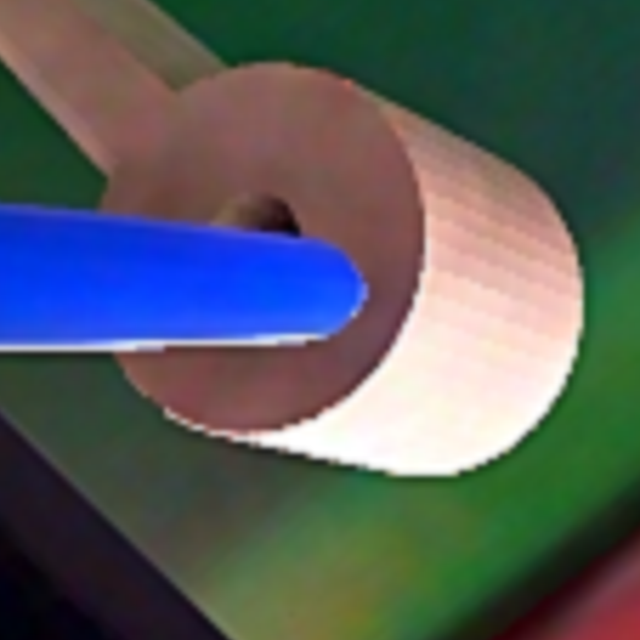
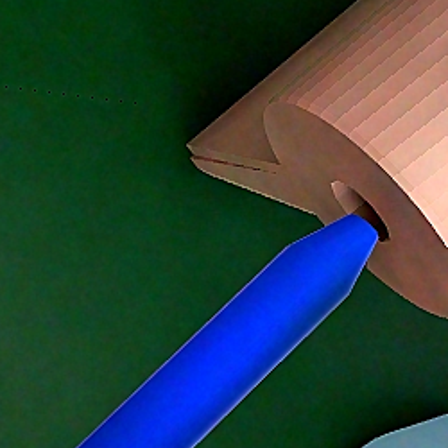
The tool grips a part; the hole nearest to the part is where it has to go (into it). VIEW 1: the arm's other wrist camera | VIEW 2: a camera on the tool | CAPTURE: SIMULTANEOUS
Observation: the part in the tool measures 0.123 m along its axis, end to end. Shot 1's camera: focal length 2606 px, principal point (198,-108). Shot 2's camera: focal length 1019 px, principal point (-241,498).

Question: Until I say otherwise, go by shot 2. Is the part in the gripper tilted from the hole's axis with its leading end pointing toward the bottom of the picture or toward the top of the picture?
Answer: up
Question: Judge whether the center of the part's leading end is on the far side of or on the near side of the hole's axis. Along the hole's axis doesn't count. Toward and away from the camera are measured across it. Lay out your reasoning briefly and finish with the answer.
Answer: Shot 2: leading end at (363,225), hole at (360,211)
Shot 1: leading end at (345,290), hole at (253,244)
Let g be the gap along the axis, d the offset away from shot 2's camera, and s the offset downward in shot 2
s ≈ 1.2 mm
In shot 2 it looks 0.5 mm out along the axis: 0.97 g + 0.24 d = 0.5
In shot 1 it looks -6.9 mm out along the axis: 0.47 g + 0.88 d - 0.03 s = -6.9
Solving: g = 2.8 mm, d = -9.3 mm
Answer: near side
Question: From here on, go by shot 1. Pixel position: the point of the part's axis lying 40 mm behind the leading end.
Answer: (22,278)
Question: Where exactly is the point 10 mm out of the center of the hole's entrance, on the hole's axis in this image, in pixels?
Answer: (187,221)
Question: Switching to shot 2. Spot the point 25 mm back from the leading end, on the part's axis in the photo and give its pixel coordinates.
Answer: (144,437)
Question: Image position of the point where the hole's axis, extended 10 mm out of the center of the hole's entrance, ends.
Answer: (266,284)
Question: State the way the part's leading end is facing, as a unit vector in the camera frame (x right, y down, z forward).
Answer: [0.64, -0.71, -0.28]
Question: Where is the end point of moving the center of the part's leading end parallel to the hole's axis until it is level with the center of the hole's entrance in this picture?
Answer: (394,201)
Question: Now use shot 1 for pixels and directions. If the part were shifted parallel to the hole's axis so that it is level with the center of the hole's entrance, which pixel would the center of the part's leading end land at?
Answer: (362,296)
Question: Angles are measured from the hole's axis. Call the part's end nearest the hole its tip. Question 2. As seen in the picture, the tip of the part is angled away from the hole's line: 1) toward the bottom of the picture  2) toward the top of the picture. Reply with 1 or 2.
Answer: 2
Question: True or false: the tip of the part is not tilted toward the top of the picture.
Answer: False
